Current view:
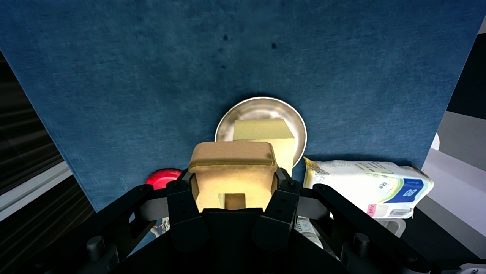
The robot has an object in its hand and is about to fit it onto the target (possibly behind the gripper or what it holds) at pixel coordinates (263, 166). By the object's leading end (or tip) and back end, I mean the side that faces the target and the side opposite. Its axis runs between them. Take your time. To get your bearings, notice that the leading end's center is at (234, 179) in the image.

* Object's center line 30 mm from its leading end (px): (233, 205)
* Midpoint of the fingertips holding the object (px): (235, 173)
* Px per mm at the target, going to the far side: 0.7
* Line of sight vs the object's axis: 51°
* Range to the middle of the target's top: 20.3 cm
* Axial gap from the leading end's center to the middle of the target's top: 20.1 mm
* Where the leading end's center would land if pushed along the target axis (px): (234, 168)
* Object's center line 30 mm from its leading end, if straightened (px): (233, 200)
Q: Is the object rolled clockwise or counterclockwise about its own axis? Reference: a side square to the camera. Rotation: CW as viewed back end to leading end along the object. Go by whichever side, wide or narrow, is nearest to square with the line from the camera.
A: Counterclockwise
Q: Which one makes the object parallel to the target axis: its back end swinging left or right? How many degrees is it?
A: Right, 1°
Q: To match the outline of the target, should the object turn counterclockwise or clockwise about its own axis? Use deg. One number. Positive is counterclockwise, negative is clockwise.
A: 0
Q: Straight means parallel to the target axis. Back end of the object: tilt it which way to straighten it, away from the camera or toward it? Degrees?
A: Toward the camera, 13°
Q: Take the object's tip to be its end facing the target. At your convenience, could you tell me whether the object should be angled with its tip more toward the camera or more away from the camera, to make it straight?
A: Away
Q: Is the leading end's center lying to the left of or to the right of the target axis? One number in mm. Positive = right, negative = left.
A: -33.8
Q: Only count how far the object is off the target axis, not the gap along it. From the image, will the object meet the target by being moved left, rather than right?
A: No
